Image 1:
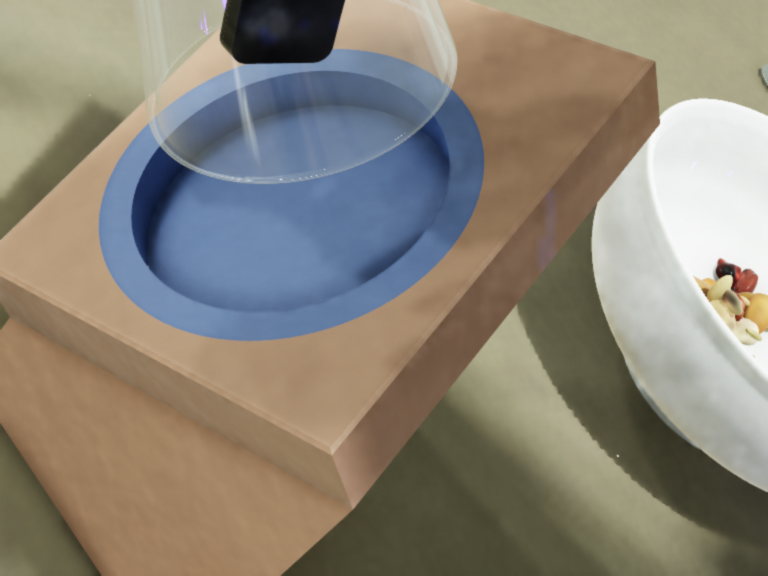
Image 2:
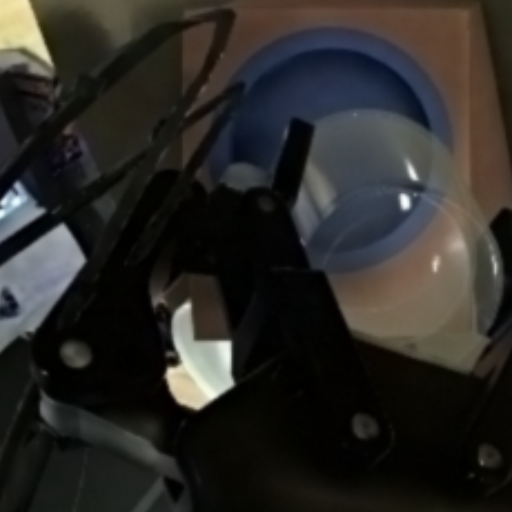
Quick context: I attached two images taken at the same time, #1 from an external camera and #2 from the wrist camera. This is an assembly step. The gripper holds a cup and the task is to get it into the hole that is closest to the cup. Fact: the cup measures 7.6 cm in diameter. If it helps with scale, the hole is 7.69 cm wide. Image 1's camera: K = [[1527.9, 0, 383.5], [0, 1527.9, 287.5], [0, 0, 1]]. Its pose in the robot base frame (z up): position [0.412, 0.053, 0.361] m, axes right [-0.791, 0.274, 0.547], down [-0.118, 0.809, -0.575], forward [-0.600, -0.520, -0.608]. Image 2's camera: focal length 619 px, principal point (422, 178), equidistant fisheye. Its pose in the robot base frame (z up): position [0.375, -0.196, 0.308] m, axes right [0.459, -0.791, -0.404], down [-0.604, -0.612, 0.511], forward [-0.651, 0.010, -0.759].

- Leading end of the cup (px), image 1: (301, 81)
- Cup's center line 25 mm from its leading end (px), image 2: (373, 230)
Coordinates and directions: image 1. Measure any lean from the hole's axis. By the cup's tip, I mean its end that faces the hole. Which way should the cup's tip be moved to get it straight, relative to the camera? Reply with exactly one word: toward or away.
away
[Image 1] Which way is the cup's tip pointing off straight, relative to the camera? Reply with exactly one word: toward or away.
toward
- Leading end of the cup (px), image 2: (364, 214)
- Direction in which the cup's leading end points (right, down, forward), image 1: [0.17, 0.71, 0.69]
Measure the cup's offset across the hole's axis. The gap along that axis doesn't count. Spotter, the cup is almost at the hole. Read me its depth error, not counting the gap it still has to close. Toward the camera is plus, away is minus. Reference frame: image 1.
-23.5 mm
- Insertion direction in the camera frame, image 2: [-0.16, -0.06, 0.99]
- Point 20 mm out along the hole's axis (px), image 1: (267, 123)
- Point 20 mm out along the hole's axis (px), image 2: (331, 151)
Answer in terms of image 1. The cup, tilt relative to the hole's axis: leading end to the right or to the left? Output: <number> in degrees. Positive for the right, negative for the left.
-3
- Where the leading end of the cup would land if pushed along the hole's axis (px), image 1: (309, 106)
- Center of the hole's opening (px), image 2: (330, 150)
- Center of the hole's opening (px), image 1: (288, 183)
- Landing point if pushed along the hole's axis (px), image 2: (363, 211)
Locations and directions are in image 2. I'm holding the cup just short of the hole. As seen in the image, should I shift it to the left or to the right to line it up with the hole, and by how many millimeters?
To the left, 12.0 mm
